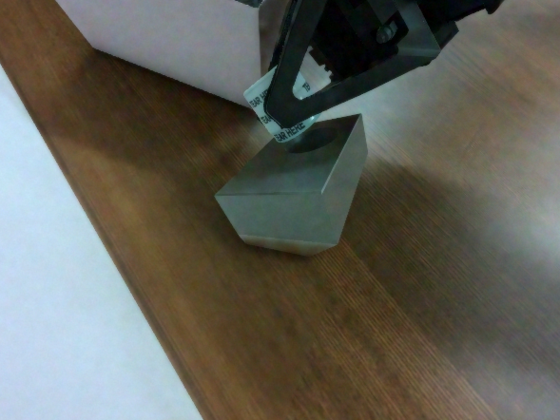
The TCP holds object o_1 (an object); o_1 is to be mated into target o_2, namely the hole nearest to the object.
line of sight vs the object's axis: 77°
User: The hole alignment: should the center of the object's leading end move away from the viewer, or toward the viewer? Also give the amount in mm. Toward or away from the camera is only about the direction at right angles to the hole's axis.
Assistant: away, 1.7 mm
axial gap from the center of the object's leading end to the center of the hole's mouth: 10.6 mm
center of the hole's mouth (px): [311, 139]
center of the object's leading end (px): [299, 126]
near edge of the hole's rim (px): [314, 149]
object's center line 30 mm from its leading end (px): [268, 79]
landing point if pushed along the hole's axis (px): [304, 142]
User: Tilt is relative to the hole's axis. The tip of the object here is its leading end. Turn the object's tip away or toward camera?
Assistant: away
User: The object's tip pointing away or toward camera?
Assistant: toward
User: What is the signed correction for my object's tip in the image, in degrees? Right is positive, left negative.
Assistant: -16°
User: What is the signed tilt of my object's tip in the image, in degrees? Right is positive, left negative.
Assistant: 16°
